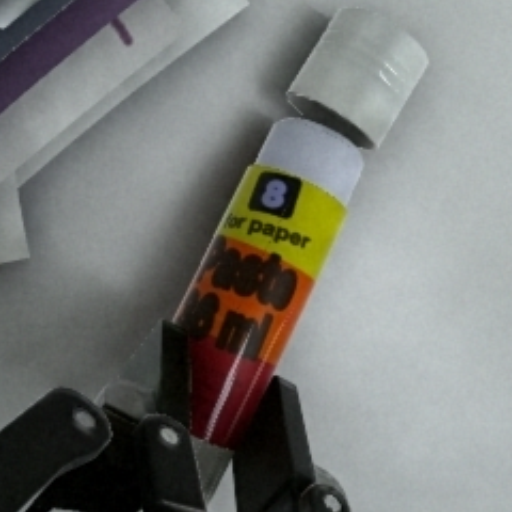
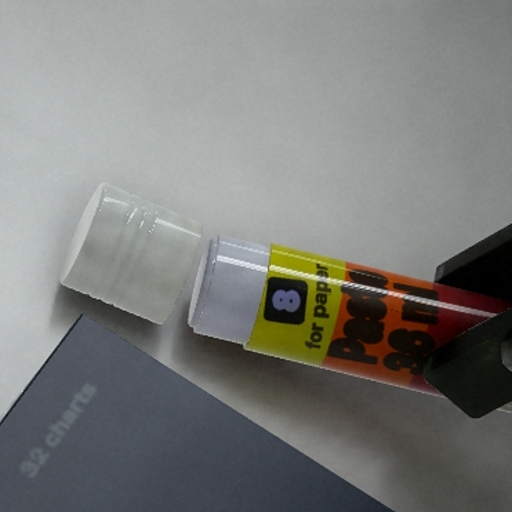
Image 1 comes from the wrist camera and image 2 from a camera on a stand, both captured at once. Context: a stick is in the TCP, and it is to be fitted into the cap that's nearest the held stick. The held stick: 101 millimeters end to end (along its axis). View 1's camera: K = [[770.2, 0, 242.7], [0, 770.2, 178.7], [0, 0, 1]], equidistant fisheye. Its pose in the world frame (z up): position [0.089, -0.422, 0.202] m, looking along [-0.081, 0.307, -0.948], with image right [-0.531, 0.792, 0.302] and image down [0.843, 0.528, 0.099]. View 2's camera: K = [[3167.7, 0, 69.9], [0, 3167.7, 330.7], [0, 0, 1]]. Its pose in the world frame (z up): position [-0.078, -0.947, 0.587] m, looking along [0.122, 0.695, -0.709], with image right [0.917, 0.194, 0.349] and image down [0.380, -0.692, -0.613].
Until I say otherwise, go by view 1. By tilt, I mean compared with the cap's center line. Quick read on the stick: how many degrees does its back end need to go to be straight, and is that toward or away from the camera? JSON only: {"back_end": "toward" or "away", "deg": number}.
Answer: {"back_end": "away", "deg": 8}
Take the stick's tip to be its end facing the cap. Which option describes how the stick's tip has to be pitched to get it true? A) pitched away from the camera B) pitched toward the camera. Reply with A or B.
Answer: B
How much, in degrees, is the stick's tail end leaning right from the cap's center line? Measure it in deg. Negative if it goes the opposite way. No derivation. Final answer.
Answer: 6
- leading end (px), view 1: [321, 139]
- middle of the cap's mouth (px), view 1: [331, 122]
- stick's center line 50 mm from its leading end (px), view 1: [242, 307]
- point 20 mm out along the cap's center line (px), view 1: [292, 184]
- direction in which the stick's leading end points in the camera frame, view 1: [0.43, -0.88, 0.22]
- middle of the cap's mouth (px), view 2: [180, 274]
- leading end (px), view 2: [198, 281]
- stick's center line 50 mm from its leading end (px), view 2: [380, 325]
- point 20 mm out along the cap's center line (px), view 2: [249, 303]
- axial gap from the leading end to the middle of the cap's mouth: 5 mm
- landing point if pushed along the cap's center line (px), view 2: [180, 274]
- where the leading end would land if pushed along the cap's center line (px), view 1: [331, 123]
